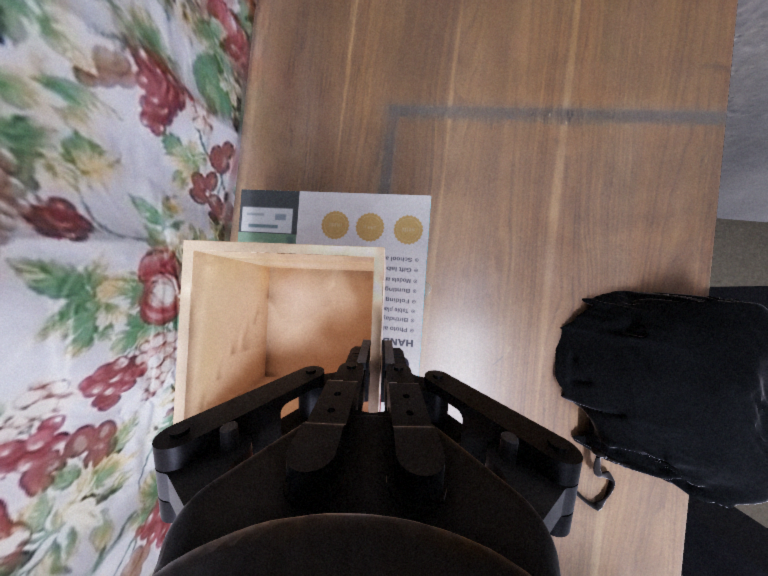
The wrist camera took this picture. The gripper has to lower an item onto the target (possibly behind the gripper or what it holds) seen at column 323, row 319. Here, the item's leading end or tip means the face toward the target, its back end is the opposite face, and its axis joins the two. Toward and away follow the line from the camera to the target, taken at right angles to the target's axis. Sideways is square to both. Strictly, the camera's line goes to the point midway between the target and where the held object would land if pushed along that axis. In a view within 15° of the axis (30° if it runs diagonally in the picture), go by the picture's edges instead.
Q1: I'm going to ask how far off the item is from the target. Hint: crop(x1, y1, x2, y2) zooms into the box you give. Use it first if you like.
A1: crop(150, 116, 610, 576)
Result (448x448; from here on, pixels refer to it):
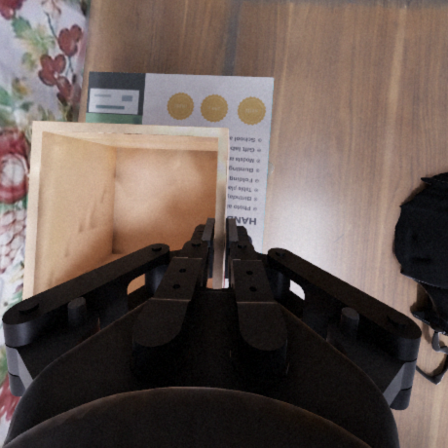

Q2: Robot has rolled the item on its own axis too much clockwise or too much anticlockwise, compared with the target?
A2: anticlockwise

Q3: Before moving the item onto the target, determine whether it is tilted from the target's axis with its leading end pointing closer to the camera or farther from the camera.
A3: Farther

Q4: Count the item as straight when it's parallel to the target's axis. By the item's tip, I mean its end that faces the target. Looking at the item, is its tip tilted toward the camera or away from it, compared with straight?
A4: away

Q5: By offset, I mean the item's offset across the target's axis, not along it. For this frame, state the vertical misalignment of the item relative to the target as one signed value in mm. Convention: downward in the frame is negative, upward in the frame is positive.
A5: -8.4 mm

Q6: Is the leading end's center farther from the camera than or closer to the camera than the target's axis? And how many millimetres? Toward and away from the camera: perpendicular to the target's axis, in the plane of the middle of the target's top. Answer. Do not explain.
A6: Closer, 10.0 mm
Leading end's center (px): [168, 206]
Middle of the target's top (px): [168, 197]
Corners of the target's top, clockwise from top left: [88, 70], [274, 76], [256, 336], [70, 310]
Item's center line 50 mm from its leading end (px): [149, 216]
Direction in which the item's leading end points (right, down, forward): [0.01, 0.02, 1.00]
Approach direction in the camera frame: [0.09, 0.01, 1.00]
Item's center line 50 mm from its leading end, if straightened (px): [144, 217]
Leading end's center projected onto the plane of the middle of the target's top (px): [179, 201]
